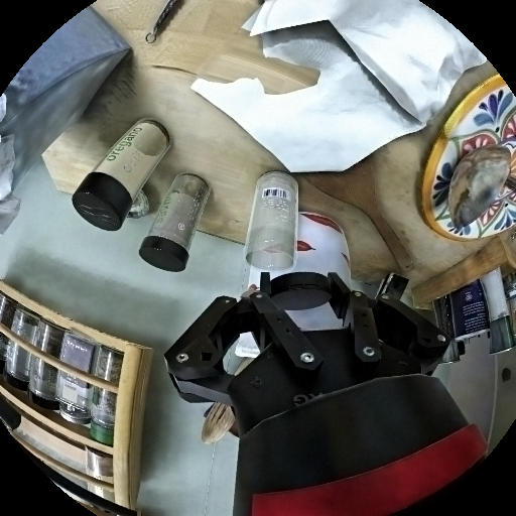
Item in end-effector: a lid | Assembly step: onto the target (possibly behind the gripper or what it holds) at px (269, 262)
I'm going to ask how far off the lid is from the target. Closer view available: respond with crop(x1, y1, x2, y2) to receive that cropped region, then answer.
crop(210, 180, 380, 350)
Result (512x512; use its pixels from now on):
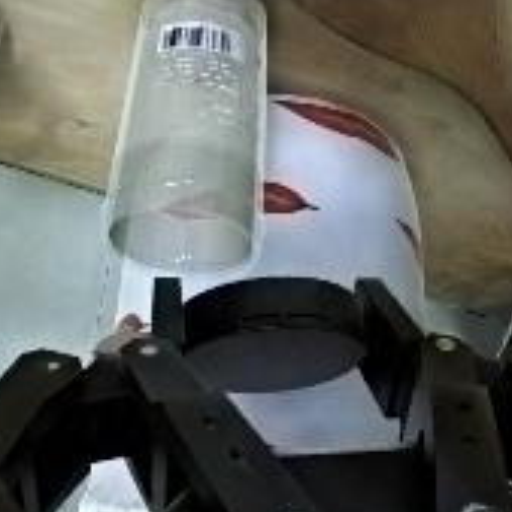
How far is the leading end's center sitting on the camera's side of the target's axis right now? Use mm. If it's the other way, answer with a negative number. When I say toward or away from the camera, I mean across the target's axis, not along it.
1
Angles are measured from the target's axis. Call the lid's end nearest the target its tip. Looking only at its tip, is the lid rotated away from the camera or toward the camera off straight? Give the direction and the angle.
Away from the camera, 2.8°
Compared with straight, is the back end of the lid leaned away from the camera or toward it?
Toward the camera
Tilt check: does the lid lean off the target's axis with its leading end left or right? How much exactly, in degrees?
Left, 6.7°
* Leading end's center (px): (267, 319)
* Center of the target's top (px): (179, 248)
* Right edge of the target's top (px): (261, 254)
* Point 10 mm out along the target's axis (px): (176, 280)
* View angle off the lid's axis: 66.7°
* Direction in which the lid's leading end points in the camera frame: [0.01, -0.85, 0.52]
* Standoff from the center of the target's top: 20 mm
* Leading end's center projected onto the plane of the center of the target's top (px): (270, 254)
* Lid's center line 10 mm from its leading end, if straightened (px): (265, 355)
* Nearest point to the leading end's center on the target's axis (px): (172, 313)
